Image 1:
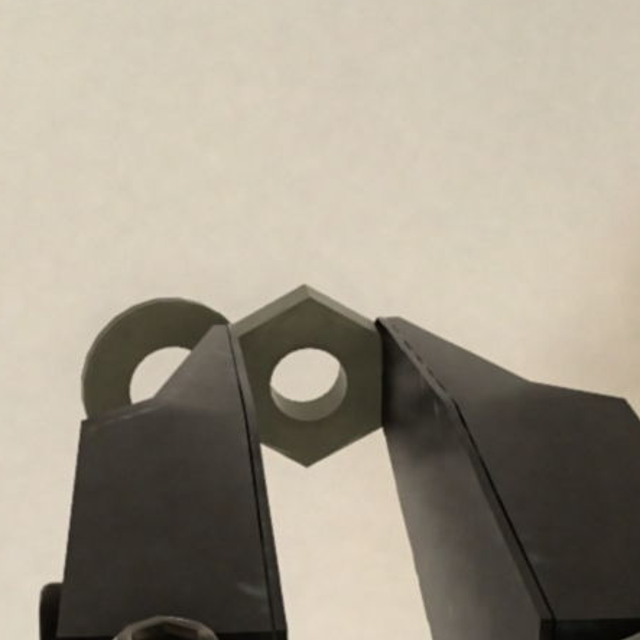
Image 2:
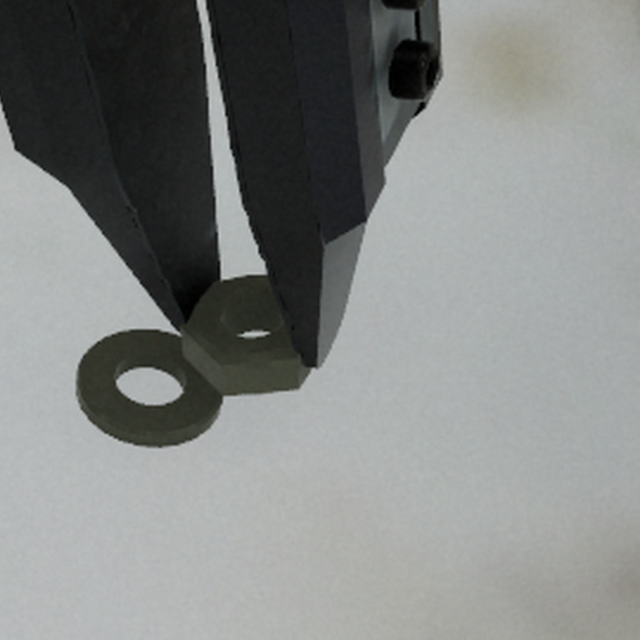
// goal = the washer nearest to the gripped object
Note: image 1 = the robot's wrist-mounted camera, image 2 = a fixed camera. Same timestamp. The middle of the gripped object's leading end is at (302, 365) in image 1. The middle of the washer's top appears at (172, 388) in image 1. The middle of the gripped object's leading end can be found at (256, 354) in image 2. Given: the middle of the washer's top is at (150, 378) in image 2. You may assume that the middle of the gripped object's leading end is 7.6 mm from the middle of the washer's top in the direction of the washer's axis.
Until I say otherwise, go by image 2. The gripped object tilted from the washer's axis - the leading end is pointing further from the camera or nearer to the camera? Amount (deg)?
nearer, 1°

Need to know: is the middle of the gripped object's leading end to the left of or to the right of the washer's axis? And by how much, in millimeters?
right, 11.4 mm

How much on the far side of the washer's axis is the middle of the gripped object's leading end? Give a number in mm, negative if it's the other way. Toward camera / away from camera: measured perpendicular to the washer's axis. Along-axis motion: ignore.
-0.4
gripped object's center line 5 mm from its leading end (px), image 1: (307, 381)
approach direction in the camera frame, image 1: [-0.16, -0.21, 0.97]
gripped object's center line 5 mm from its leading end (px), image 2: (253, 322)
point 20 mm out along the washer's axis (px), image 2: (167, 255)
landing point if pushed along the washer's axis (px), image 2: (247, 399)
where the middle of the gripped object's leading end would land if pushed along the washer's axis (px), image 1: (279, 348)
